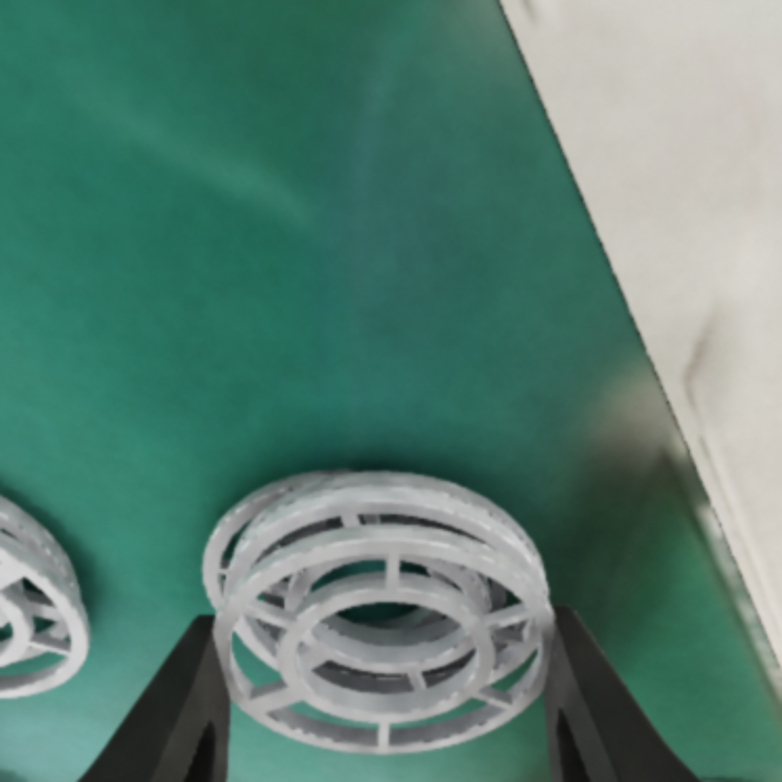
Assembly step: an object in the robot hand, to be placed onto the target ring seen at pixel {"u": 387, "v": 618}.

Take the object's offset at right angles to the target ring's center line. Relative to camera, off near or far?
Near

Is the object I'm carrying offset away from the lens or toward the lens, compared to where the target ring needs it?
It's offset toward the lens.

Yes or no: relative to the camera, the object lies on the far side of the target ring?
No

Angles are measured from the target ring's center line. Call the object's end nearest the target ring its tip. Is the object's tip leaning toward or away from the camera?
It's leaning away from the camera.

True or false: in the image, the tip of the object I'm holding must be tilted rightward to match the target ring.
True
